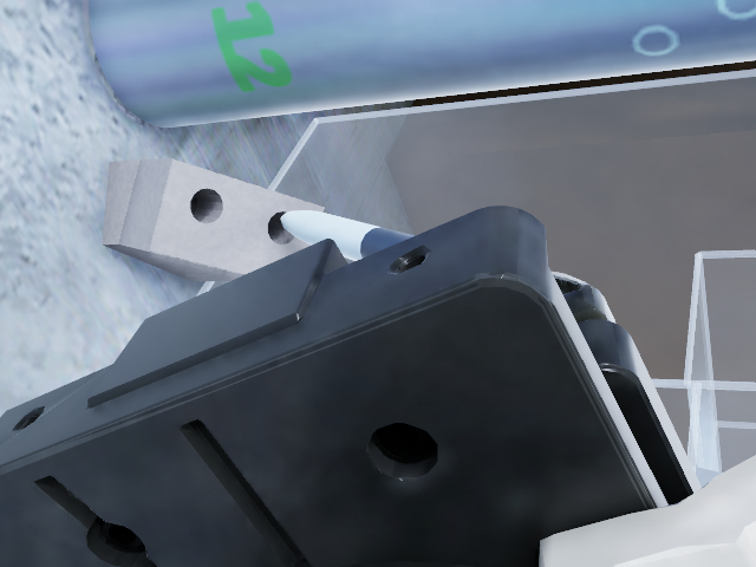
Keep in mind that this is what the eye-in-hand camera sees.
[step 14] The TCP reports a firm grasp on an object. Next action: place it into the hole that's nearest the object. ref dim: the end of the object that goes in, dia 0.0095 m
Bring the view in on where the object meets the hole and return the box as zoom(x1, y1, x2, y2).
zoom(200, 120, 350, 270)
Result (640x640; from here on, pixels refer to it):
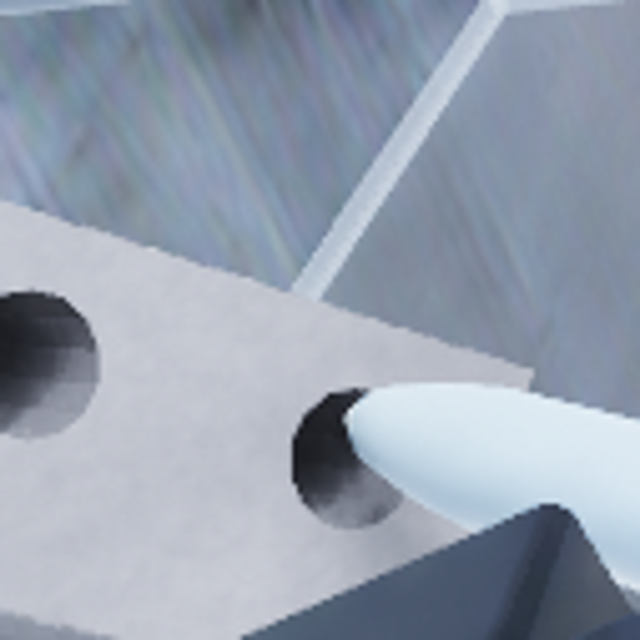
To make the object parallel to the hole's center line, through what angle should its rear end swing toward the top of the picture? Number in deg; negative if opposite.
4
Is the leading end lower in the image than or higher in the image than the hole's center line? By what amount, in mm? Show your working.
Leading end at (360, 420), hole at (353, 459)
Gap along the axis ≈ 7.4 mm
Pushed straight in, it lands at (316, 415)
Its miss has a component of 39.3 px toward the top of the picture
Scale that way ≈ 12.57 px/mm
Offset = 39.3 / 12.57 = 3.1 mm
Answer: 3.1 mm higher
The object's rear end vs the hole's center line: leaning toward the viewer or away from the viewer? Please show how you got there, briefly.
Leading end at (360, 420)
30 mm back along its center line: (502, 462)
If it were straight, that would be at (560, 442)
The difference has a component of 52.7 px toward the viewer
At about 12.17 px/mm, that's 52.7 / 12.17 = 4.3 mm
Its rear end leans asin(4.3 / 30) = 8° that way, so its leading end points away from the viewer
Answer: Toward
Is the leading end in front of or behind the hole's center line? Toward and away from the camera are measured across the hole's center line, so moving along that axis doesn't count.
In front
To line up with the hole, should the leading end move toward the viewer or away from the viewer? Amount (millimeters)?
3.7 mm away
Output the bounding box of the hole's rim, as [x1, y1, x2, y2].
[290, 388, 414, 530]
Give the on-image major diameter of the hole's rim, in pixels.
142
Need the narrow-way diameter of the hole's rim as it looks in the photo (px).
124
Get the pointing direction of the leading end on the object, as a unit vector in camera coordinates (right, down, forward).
[-0.43, -0.17, 0.89]
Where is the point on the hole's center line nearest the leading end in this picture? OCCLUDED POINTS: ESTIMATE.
(397, 465)
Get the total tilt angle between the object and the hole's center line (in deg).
9
